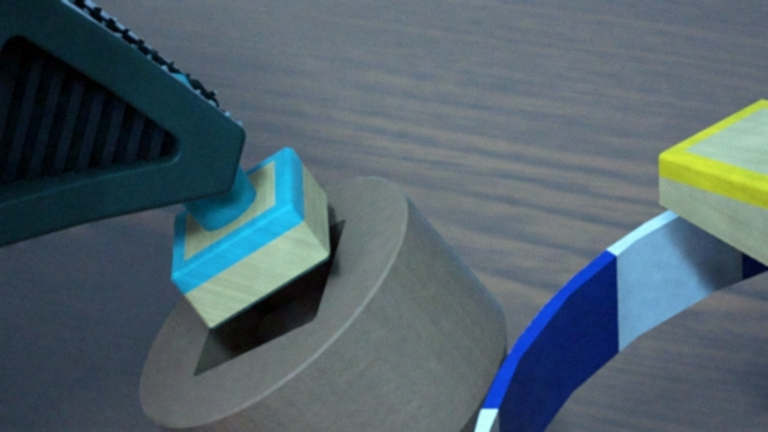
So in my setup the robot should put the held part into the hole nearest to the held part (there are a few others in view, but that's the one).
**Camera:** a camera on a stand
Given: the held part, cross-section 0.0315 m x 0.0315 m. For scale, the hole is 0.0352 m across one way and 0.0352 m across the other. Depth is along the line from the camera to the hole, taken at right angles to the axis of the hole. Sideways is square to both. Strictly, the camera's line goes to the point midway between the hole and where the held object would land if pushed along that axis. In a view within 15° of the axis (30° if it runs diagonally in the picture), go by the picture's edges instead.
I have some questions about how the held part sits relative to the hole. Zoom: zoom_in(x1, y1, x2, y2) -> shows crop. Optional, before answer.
zoom_in(110, 82, 460, 432)
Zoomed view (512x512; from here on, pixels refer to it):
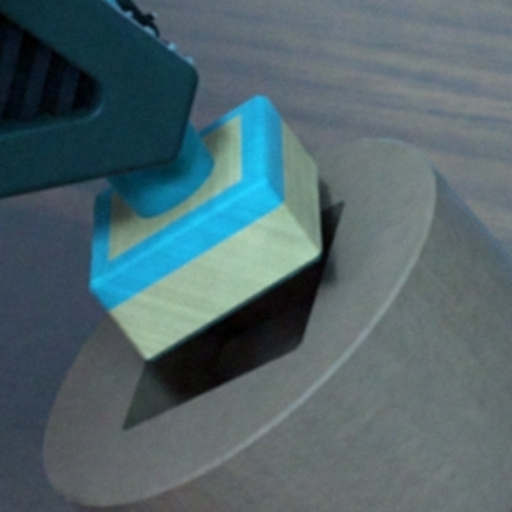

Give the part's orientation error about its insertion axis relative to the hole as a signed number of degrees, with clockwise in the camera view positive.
-18.4°

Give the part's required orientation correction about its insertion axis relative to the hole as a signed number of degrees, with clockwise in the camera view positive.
18.4°

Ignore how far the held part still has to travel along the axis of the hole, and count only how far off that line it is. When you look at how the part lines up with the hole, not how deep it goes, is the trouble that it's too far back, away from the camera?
No

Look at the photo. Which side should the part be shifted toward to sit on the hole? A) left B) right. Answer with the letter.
A

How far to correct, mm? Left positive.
5.1 mm

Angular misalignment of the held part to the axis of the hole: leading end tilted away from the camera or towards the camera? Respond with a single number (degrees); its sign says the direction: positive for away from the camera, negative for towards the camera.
-2.0

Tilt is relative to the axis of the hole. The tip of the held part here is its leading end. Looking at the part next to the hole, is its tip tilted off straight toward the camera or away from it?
Its tip is tilted off toward the camera.

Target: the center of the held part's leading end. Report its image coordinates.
(235, 266)

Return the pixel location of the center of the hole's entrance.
(234, 315)

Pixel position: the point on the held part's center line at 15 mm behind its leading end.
(178, 190)

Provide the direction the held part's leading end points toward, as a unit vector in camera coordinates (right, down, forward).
[0.55, 0.75, 0.38]

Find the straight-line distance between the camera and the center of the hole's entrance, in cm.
63.4 cm

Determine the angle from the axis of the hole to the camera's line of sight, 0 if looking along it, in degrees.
65.9°

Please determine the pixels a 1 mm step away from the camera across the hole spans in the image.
2.7

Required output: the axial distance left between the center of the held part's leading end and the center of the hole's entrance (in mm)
8.2 mm

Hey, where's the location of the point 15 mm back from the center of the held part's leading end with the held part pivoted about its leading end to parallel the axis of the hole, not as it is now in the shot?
(172, 197)

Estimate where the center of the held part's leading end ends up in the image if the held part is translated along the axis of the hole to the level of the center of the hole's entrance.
(269, 303)
